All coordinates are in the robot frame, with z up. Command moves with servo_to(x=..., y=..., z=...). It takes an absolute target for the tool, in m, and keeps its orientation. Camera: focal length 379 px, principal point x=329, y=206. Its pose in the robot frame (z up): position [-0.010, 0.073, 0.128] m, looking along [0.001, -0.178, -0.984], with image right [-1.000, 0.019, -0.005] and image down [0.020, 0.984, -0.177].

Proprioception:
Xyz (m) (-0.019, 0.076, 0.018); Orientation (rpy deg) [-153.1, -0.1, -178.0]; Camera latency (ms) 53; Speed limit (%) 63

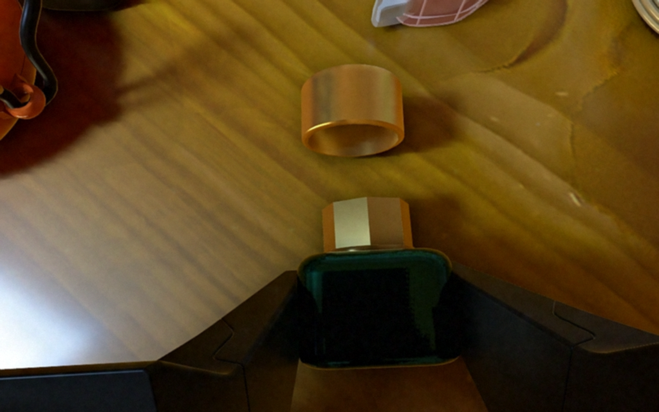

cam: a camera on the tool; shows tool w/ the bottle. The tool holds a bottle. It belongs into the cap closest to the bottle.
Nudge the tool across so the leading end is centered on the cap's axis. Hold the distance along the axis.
servo_to(x=-0.016, y=0.076, z=0.021)
